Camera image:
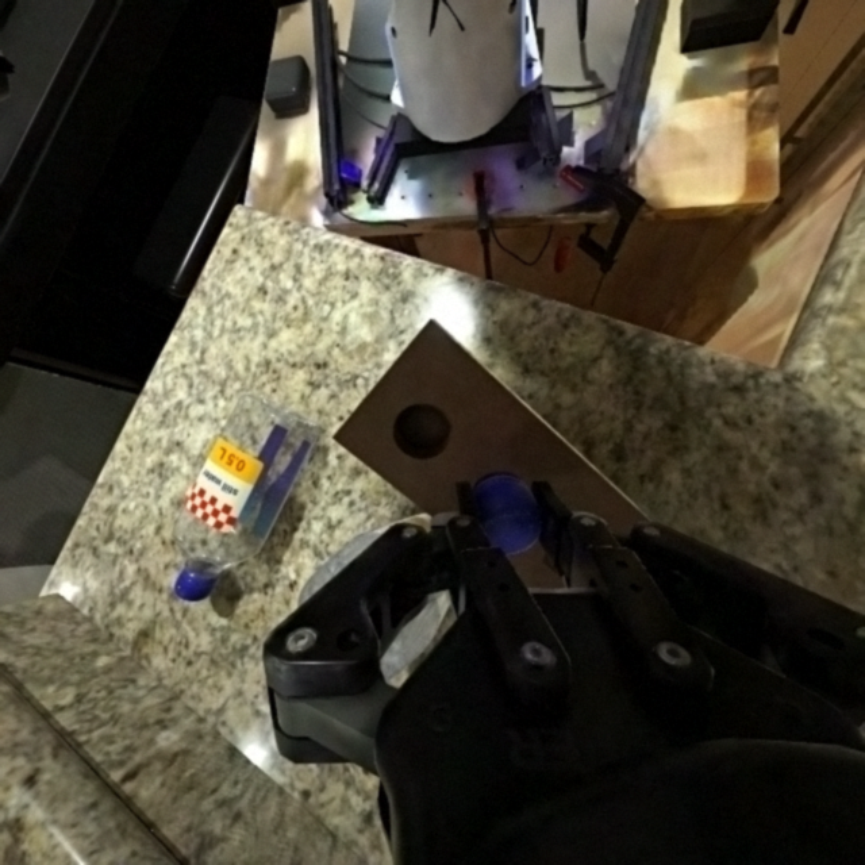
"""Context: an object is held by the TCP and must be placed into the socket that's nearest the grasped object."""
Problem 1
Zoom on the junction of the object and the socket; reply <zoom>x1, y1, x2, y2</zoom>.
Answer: <zoom>380, 330, 590, 540</zoom>
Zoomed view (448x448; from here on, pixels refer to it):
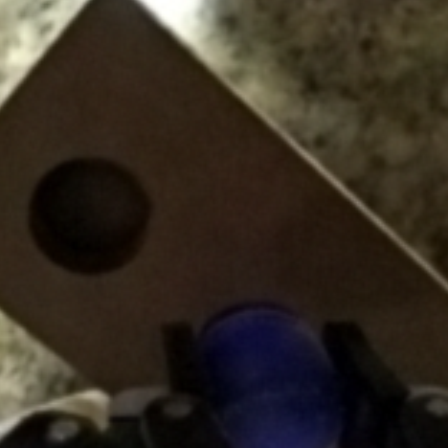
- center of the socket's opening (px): [253, 355]
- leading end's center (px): [254, 359]
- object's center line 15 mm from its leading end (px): [266, 404]
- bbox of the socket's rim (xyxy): [193, 300, 313, 406]
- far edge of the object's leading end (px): [267, 406]
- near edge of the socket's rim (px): [239, 302]
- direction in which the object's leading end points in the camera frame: [0.00, -0.46, 0.89]
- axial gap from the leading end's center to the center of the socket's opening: 30.2 mm
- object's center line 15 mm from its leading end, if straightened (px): [264, 394]
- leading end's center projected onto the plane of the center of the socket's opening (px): [239, 302]
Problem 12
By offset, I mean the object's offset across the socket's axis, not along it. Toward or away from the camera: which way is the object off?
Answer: Toward the camera
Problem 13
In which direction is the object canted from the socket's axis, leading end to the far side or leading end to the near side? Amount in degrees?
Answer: 9.8° to the near side
